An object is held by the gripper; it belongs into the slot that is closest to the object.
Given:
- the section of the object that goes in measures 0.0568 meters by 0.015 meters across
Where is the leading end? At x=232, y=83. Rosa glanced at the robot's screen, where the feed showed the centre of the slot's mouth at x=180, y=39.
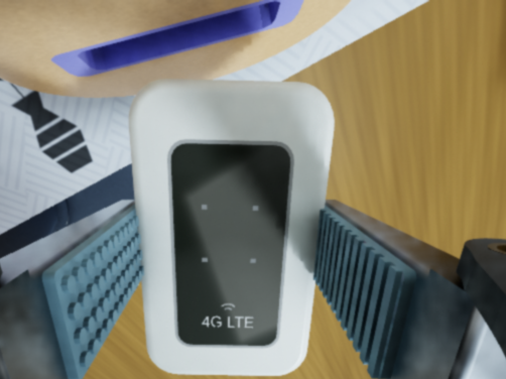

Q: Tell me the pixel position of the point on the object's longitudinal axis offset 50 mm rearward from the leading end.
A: x=228, y=258
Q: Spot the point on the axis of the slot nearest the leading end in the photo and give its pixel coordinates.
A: x=195, y=103
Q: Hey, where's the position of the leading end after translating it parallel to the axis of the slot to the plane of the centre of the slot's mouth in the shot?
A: x=217, y=8
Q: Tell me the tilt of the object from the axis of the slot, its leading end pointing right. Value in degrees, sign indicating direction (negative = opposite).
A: +14
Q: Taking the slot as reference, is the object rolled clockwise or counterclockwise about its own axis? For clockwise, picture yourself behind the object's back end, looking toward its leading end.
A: counterclockwise
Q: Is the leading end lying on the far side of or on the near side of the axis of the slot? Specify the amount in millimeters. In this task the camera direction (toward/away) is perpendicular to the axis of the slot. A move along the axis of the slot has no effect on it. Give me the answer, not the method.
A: near side, 13.0 mm
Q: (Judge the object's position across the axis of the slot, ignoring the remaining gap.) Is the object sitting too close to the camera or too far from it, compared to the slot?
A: Too close
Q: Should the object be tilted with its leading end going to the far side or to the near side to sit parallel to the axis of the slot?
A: far side
